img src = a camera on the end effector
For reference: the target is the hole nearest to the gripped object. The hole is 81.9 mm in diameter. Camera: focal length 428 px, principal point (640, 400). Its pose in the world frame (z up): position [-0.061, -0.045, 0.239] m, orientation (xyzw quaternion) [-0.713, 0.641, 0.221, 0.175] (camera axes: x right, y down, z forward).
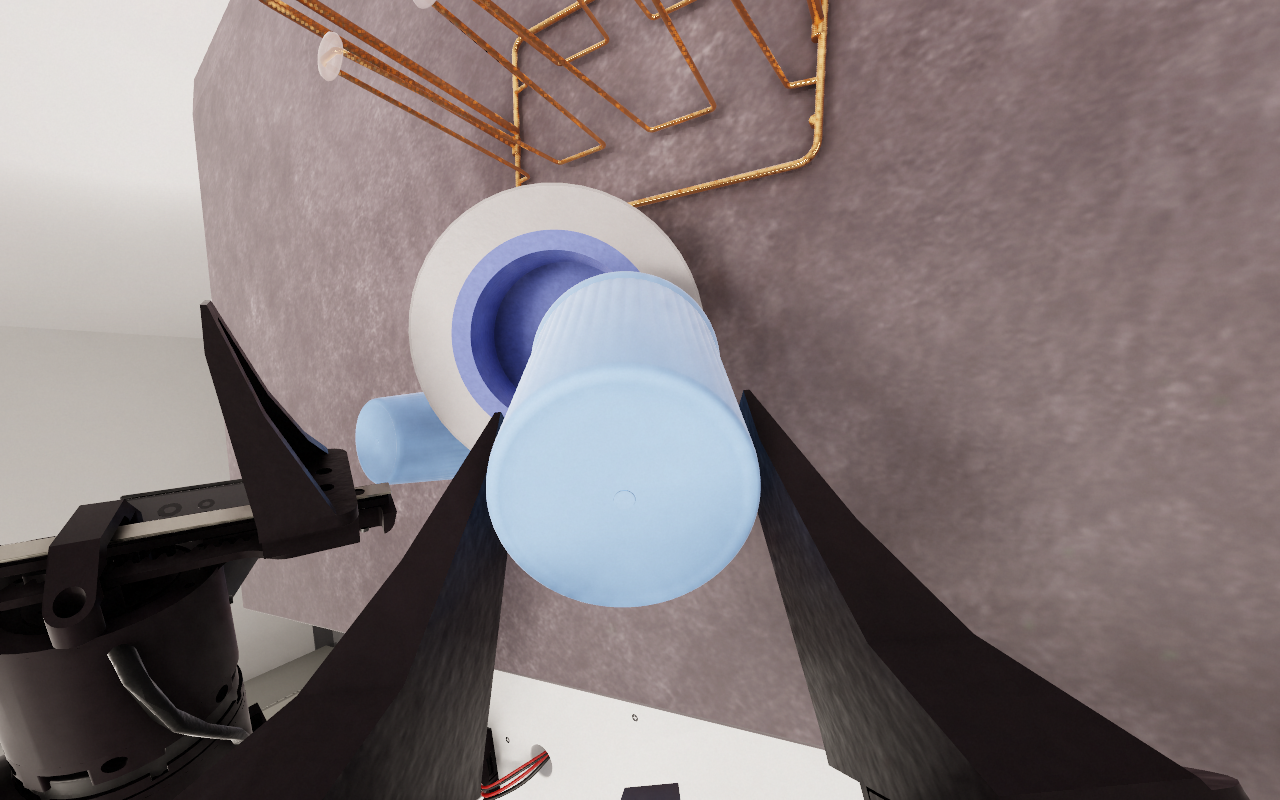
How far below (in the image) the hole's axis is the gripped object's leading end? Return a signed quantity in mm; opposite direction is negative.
11.3
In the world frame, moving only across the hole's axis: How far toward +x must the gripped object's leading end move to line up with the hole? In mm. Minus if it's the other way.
8.6
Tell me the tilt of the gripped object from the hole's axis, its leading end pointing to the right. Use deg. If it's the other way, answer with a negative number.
0
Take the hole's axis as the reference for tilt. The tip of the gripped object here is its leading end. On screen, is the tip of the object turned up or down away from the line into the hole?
up
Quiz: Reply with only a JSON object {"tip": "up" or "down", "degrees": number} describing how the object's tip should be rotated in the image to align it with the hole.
{"tip": "down", "degrees": 9}
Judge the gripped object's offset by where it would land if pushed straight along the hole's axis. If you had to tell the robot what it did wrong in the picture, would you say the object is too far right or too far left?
I'd say it's too far right.
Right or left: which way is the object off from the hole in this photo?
It's off to the right.
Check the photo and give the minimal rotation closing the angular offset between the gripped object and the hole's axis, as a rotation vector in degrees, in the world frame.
[-1, 8, 5]
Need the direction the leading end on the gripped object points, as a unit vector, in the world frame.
[0.23, 0.57, -0.79]
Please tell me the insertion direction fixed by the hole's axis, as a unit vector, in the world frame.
[0.07, 0.57, -0.82]
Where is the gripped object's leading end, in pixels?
(626, 368)
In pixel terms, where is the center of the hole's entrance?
(558, 340)
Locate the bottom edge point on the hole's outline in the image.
(560, 425)
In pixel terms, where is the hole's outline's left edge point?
(470, 340)
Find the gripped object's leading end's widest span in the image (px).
186
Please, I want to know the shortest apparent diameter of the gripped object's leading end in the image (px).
180
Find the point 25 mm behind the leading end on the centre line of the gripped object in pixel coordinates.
(626, 385)
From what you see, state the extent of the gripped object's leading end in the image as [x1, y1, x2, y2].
[532, 271, 718, 452]
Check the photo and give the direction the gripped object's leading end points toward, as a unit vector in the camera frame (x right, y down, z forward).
[-0.03, -0.32, 0.95]
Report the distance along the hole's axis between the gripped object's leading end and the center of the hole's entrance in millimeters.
Can't tell exactly from nearly end-on: probably 16 to 38 mm. A look from the side would settle it.
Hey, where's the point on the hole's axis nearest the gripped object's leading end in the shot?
(549, 341)
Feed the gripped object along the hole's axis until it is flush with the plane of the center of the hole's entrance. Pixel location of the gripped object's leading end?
(626, 364)
